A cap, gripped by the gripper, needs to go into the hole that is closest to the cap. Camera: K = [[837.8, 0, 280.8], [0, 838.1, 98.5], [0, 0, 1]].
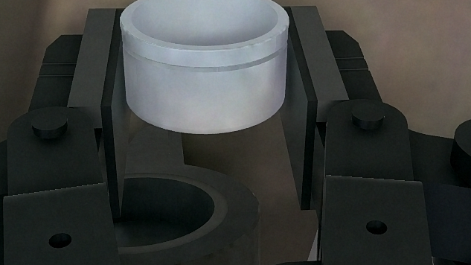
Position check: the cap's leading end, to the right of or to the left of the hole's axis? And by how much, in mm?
Right, 14.6 mm

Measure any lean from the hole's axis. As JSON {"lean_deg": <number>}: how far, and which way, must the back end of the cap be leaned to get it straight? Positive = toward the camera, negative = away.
{"lean_deg": -10}

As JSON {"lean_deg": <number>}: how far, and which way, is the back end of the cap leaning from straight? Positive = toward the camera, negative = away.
{"lean_deg": 10}

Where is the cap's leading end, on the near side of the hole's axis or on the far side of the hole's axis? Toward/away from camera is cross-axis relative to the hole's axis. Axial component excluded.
Far side
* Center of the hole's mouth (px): (133, 209)
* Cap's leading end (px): (205, 97)
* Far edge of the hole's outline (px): (135, 177)
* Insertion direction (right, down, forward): [-0.01, 0.95, 0.30]
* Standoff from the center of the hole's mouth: 21.6 mm
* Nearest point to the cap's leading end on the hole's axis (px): (127, 103)
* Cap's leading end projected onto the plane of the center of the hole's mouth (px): (208, 201)
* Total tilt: 10 deg
